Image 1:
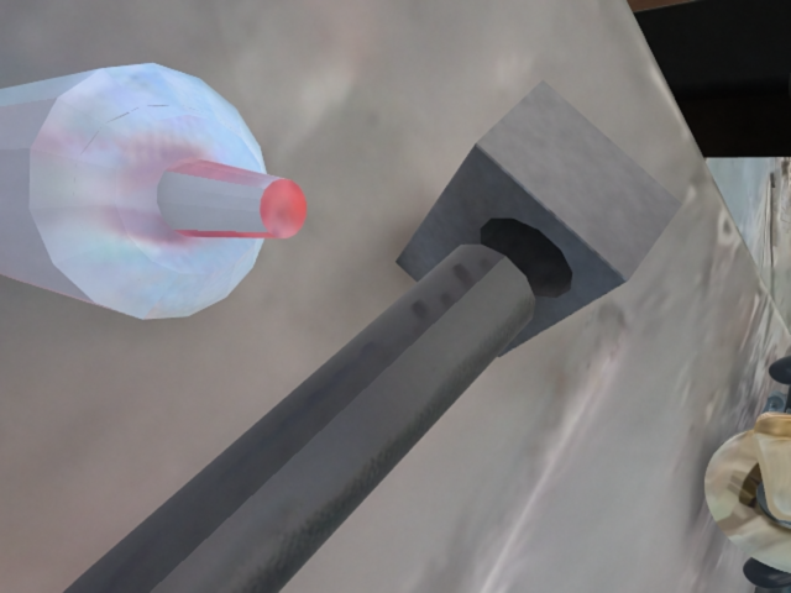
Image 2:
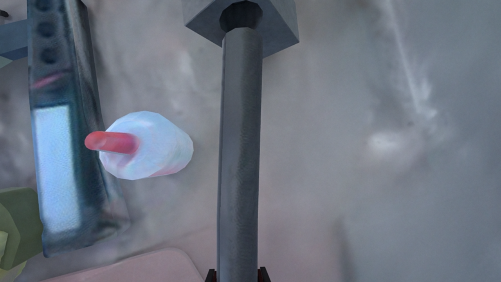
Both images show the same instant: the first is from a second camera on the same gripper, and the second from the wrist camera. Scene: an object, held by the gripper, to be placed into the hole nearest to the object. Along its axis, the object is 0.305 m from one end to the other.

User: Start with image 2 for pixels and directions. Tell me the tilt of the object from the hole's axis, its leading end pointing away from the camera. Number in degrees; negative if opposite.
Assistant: 4

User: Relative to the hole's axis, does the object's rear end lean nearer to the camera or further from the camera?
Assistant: Nearer

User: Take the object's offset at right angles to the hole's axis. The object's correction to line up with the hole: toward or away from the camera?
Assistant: Toward

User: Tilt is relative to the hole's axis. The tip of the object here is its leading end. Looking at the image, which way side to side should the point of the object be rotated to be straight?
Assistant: Left

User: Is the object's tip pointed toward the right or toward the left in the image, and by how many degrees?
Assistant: Toward the right, 7°

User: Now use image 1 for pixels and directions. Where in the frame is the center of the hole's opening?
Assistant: [524, 258]

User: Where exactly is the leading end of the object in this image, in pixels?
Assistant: [490, 285]

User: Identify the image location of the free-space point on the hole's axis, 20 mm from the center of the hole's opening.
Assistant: [495, 292]

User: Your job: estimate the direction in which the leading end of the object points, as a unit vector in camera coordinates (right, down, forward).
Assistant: [0.63, -0.55, 0.55]

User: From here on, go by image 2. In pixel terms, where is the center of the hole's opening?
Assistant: [240, 20]

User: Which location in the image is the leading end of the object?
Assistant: [242, 42]

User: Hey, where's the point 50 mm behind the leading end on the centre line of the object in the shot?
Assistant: [241, 97]

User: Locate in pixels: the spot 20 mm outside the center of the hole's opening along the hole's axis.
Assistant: [243, 43]

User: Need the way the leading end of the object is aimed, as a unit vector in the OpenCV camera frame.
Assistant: [0.02, -1.00, 0.07]

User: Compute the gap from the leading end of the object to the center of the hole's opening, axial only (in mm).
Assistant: 16.9 mm

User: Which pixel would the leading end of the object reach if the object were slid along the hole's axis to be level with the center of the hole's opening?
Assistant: [240, 23]

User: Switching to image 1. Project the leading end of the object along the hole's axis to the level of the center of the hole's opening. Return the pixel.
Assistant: [514, 257]
